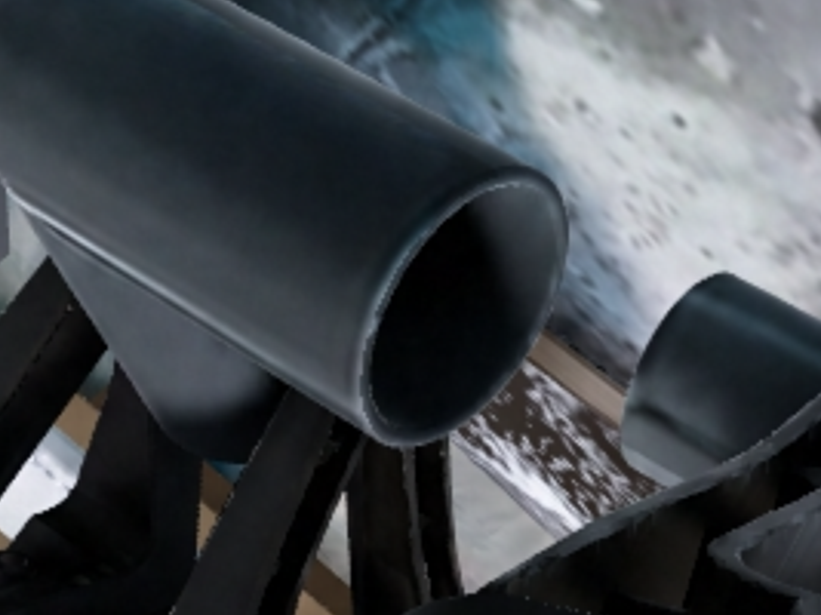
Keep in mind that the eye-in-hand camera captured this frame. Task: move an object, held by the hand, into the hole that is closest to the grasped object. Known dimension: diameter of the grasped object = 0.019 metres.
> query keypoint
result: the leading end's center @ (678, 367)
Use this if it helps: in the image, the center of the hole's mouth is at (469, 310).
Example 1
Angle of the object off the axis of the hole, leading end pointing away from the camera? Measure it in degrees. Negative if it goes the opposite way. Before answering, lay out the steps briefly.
If it were straight, the object would be seen about 66° from end-on
It's seen about 66° from end-on
Its rear end leans 66 - 66 = 0°
Answer: 0

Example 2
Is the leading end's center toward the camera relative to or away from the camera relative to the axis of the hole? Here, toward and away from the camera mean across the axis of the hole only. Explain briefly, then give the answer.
Leading end at (678, 367), hole at (469, 310)
Gap along the axis ≈ 18.1 mm
Pushed straight in, it lands at (520, 276)
Its miss has a component of 26.2 px away from the camera
Scale that way ≈ 5.55 px/mm
Offset = 26.2 / 5.55 = 4.7 mm
Answer: away

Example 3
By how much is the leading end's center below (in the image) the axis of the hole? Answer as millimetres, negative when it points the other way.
-4.9
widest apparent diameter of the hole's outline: 274 px
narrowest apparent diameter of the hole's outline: 138 px
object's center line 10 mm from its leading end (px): (772, 419)
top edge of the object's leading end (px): (732, 273)
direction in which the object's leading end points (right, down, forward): [-0.83, -0.44, 0.35]
